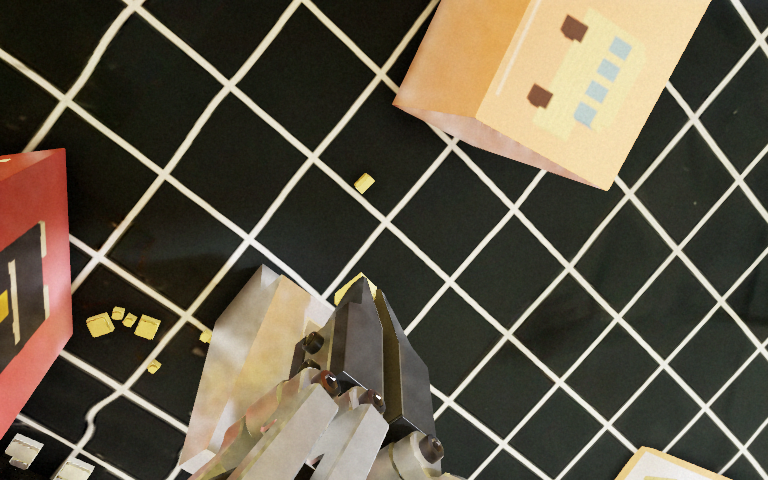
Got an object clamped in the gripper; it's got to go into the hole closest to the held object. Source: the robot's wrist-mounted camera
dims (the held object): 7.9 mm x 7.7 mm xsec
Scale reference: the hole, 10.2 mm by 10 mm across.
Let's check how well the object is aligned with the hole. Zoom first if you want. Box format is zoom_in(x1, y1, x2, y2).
zoom_in(270, 270, 390, 390)
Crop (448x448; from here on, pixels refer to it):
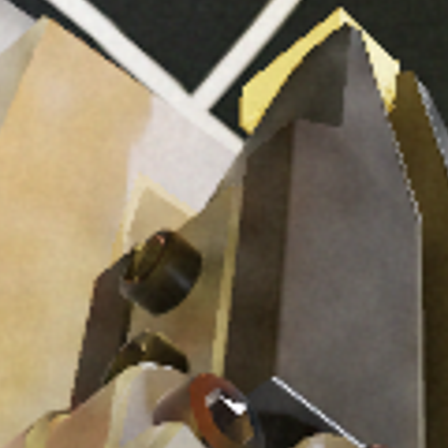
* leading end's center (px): [272, 137]
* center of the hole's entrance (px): [173, 254]
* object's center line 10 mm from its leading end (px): [357, 70]
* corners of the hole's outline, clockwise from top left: [145, 184], [227, 242], [202, 326], [115, 267]
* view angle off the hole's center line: 45.8 degrees
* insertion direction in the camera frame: [-0.66, 0.52, 0.54]
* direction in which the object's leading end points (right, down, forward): [-0.75, 0.61, 0.24]
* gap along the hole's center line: 0.0182 m
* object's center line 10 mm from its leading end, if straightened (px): [345, 84]
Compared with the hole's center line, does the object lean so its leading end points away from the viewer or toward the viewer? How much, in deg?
18.3 degrees toward
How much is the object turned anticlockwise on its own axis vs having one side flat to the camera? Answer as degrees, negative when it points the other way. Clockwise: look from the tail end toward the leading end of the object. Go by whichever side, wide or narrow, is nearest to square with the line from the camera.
+24.8
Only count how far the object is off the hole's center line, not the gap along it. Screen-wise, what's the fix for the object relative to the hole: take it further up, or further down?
Take it further down on the screen.
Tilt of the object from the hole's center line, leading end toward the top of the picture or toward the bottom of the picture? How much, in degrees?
2.5 degrees down
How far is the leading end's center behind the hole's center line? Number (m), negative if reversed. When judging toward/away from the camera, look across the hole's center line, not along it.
-0.0006
